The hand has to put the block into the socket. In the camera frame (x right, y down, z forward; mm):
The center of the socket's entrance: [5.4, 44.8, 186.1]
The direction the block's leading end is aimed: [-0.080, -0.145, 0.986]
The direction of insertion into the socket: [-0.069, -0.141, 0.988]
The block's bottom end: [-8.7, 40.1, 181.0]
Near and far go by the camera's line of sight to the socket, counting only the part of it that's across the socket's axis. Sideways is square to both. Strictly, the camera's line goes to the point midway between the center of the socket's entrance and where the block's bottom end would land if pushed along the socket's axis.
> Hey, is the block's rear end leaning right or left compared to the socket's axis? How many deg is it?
right, 1°

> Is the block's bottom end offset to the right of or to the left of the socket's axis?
left

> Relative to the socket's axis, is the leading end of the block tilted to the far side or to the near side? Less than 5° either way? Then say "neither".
neither

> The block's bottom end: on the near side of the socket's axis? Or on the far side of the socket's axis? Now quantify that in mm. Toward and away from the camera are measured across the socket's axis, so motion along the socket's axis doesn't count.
near side, 7.5 mm
